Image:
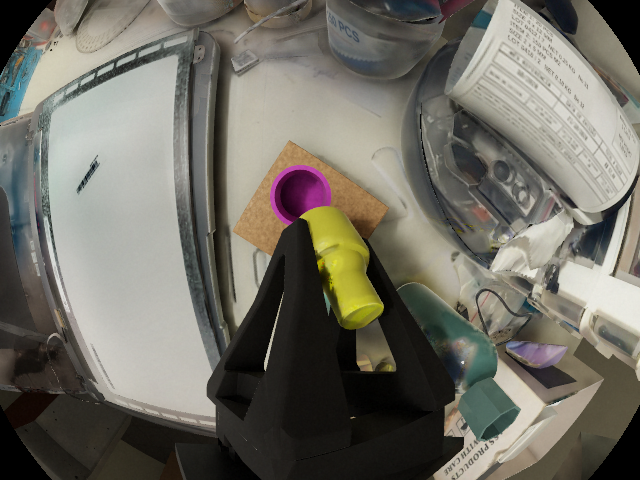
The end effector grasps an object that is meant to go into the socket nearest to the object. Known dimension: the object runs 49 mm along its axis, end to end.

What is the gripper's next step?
Swing the object's tail end 14 deg to the left and 26 deg toward the top of the picture, pivoting on its leading end. Shift the object 9.6 mm to the left and 16.2 mm toward the top of the picture. Then push it straight in.
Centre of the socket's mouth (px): (300, 196)
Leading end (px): (319, 232)
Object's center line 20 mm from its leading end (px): (333, 261)
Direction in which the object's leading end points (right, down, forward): [-0.29, -0.59, 0.76]
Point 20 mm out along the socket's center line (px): (298, 197)
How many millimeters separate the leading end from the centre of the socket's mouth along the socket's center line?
Hard to tell from nearly end-on: about 23 to 38 mm. A side view would help.
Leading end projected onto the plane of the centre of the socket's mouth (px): (317, 225)
